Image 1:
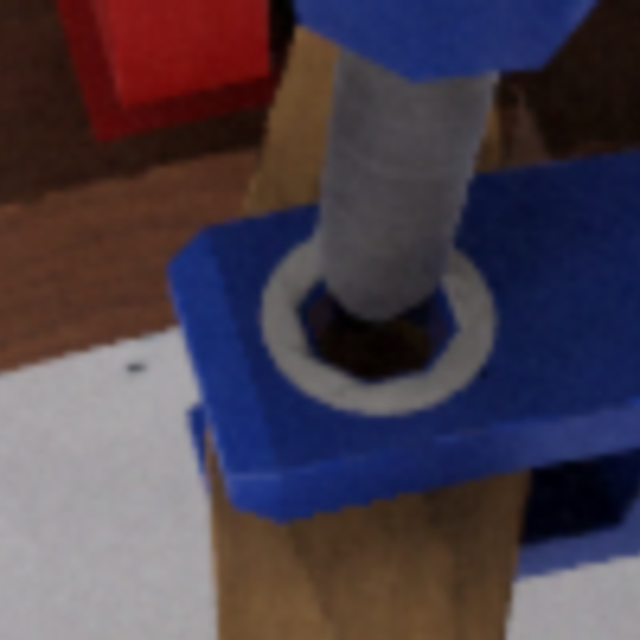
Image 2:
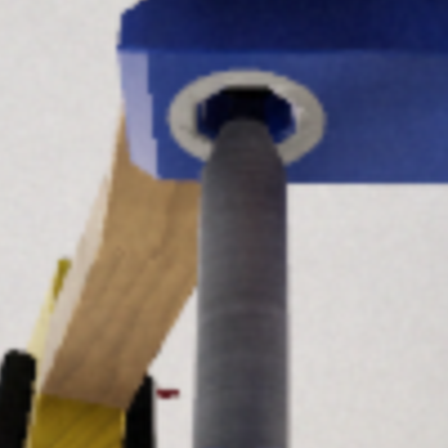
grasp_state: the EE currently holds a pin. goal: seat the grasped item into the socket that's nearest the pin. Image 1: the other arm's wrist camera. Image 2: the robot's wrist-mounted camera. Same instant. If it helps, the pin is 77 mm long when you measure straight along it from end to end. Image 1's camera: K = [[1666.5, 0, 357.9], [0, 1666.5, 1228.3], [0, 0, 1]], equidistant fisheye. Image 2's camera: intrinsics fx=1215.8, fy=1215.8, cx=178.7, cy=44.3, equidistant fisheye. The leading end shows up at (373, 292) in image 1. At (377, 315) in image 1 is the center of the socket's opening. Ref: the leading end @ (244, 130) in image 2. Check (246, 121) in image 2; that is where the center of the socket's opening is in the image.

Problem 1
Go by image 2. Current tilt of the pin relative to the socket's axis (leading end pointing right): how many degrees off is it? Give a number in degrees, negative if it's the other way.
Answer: -1
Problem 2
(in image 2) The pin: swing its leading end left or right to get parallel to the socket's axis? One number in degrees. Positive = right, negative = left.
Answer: +1
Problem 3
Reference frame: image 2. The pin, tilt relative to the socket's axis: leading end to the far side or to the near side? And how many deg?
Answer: near side, 4°
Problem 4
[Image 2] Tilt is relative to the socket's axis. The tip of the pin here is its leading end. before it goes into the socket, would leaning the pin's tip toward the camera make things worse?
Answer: yes
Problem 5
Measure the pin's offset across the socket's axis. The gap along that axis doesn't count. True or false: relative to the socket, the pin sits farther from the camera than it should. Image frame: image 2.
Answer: False
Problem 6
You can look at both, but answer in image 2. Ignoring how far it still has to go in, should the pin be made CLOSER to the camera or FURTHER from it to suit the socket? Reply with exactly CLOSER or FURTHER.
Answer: FURTHER
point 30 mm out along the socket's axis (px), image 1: (413, 20)
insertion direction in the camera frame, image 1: [-0.05, -0.01, 1.00]
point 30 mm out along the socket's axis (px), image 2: (239, 406)
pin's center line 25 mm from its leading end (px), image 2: (242, 375)
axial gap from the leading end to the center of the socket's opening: 1.8 mm
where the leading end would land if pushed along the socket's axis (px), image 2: (244, 116)
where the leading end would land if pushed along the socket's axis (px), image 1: (372, 306)
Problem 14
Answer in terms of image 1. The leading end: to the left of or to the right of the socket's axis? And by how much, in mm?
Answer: left, 0.4 mm
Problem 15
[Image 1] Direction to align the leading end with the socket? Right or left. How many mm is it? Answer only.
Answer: right, 0.4 mm
